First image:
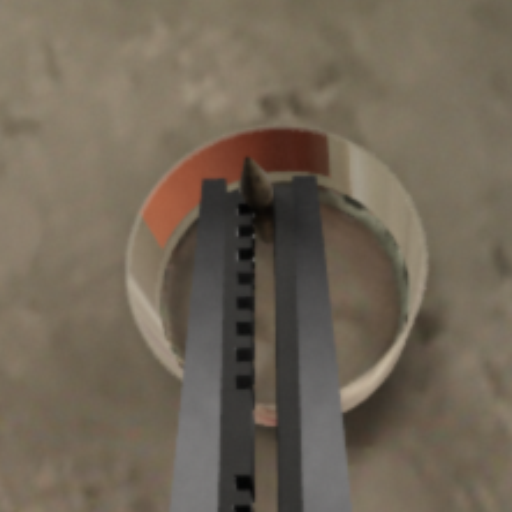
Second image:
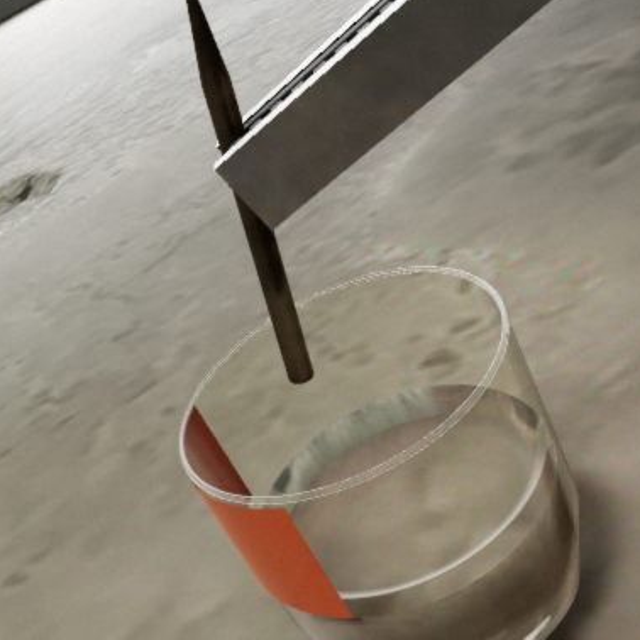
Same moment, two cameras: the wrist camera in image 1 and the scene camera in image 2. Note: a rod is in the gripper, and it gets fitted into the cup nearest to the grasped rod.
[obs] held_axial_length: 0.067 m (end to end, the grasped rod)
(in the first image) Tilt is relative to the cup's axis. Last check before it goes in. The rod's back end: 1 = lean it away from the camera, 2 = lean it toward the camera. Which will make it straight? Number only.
1
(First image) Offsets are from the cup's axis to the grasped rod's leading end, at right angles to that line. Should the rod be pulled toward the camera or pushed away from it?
pulled
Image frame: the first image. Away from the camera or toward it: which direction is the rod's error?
Away from the camera.
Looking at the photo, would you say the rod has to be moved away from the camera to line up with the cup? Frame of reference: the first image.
No
